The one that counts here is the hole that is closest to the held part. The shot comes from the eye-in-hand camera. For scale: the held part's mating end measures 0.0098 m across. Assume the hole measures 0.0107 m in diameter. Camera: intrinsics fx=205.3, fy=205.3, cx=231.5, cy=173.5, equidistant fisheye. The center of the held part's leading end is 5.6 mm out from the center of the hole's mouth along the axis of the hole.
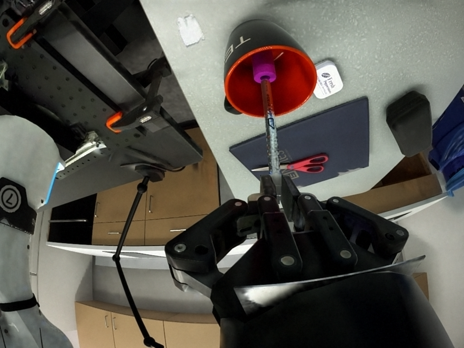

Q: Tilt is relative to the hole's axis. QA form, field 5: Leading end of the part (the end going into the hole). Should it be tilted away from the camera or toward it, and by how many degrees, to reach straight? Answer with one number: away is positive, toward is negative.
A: -8°
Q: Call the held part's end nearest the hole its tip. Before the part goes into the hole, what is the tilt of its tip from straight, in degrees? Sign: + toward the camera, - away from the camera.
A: -8°
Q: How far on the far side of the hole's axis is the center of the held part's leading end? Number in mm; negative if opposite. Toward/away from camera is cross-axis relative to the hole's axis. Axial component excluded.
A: -2
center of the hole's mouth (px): (265, 78)
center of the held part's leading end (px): (265, 81)
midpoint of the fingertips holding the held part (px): (275, 186)
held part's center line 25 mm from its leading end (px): (267, 101)
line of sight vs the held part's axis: 51°
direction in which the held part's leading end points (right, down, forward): [-0.02, -0.97, 0.24]
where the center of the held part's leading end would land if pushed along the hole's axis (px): (264, 76)
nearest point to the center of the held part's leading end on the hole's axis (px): (265, 82)
